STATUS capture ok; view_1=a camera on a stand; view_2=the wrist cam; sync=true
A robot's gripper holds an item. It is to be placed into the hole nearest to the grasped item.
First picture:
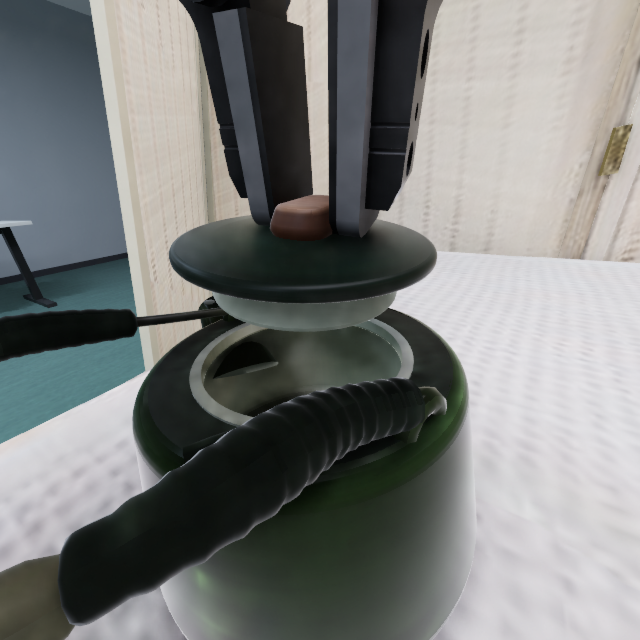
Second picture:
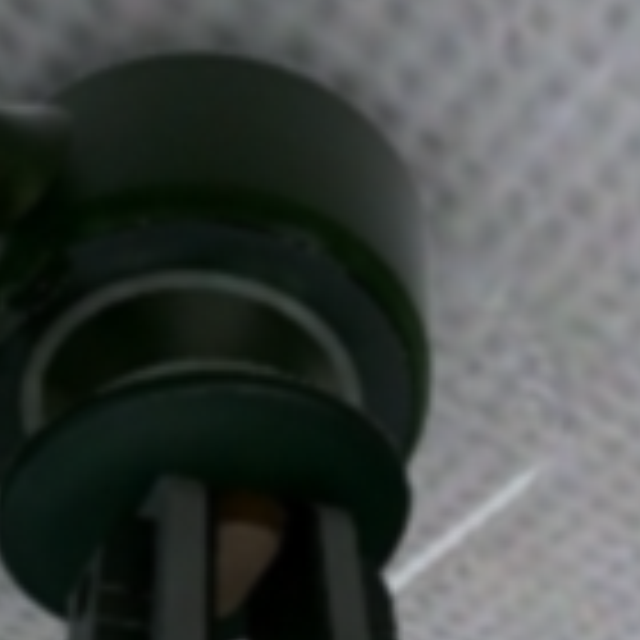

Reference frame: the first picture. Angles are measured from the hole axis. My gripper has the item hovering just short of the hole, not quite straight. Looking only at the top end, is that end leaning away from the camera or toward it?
Toward the camera.
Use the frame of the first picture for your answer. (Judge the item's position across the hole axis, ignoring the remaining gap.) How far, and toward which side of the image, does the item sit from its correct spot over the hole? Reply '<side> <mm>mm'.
right 2.6mm
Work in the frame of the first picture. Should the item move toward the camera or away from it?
toward
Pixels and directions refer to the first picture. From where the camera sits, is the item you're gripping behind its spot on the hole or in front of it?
Behind
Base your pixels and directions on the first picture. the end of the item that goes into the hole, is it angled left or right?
left
